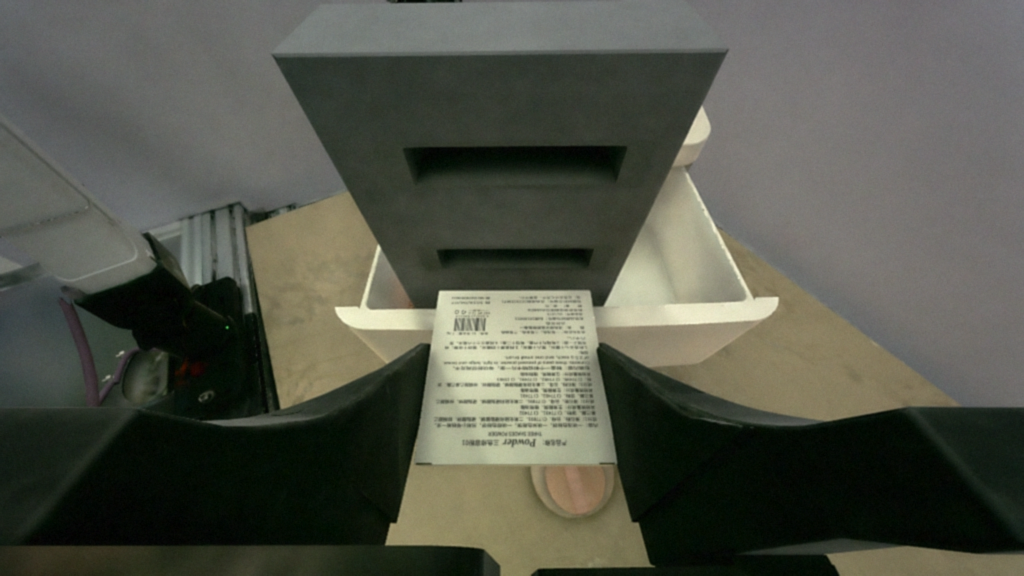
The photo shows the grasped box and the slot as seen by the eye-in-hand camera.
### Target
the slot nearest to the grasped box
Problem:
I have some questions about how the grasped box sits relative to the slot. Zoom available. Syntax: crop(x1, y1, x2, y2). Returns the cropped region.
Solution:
crop(350, 210, 660, 520)
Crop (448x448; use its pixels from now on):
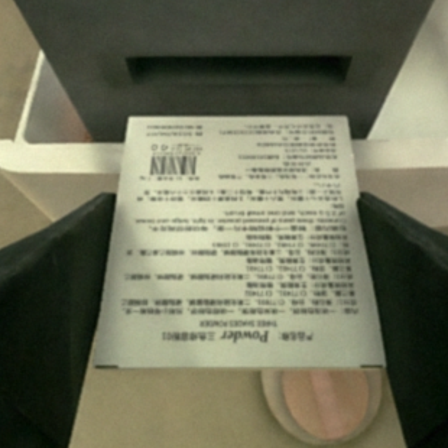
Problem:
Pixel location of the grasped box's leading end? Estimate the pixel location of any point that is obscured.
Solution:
[237, 126]
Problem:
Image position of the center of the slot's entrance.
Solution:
[238, 70]
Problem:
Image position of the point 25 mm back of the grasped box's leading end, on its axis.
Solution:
[238, 190]
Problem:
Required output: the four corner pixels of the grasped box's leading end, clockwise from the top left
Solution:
[128, 116], [347, 115], [339, 136], [136, 136]
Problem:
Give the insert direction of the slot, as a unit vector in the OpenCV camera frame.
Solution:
[0.00, -0.84, 0.55]
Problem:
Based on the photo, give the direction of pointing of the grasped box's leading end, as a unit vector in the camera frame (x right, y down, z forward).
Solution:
[0.00, -0.85, 0.53]
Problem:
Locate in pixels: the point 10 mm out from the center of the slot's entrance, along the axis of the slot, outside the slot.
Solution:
[238, 93]
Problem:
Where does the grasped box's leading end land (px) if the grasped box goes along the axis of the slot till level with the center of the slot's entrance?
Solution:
[237, 94]
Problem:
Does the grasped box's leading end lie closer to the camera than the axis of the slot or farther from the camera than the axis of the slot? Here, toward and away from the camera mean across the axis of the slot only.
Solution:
farther
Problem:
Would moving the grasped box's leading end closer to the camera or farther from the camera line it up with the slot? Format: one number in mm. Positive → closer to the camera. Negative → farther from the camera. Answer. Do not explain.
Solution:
14.7
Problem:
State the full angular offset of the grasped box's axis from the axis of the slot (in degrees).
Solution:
1
